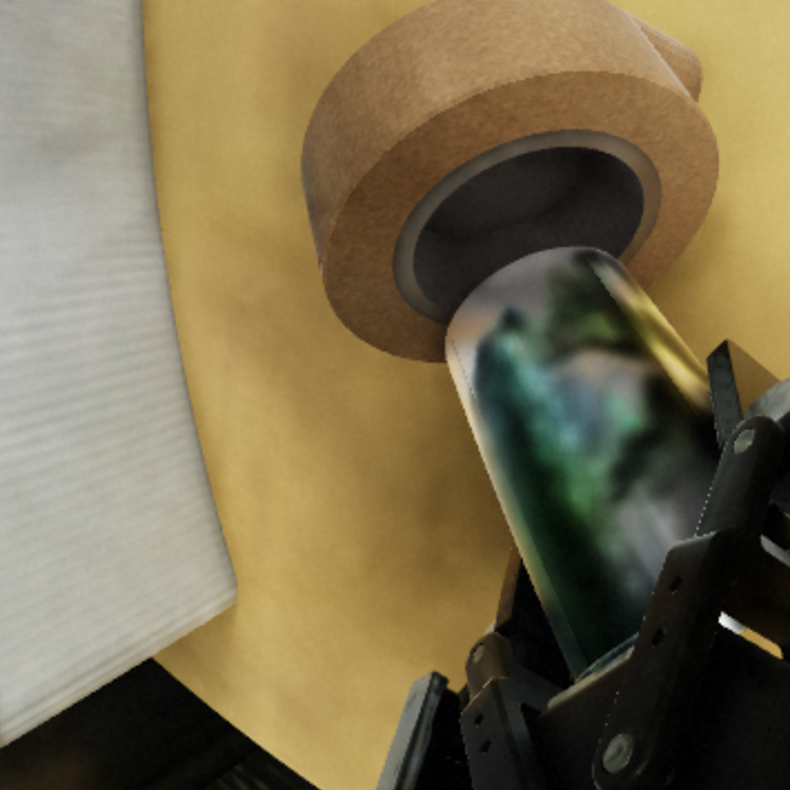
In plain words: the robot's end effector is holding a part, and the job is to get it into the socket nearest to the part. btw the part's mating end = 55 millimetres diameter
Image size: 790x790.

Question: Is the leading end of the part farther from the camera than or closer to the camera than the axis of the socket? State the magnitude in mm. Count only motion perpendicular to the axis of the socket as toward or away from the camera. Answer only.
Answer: farther, 25.0 mm

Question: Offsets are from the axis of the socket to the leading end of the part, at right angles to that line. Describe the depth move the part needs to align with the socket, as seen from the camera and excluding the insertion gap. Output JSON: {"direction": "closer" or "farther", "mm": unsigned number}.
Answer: {"direction": "closer", "mm": 25.0}

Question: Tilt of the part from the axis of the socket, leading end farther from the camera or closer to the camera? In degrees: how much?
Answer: farther, 0.6°
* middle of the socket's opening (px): (532, 240)
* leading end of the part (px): (533, 310)
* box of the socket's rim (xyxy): [412, 146, 643, 317]
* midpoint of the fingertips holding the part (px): (645, 450)
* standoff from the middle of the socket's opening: 1.9 mm
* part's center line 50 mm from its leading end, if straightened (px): (609, 479)
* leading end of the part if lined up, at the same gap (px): (534, 246)
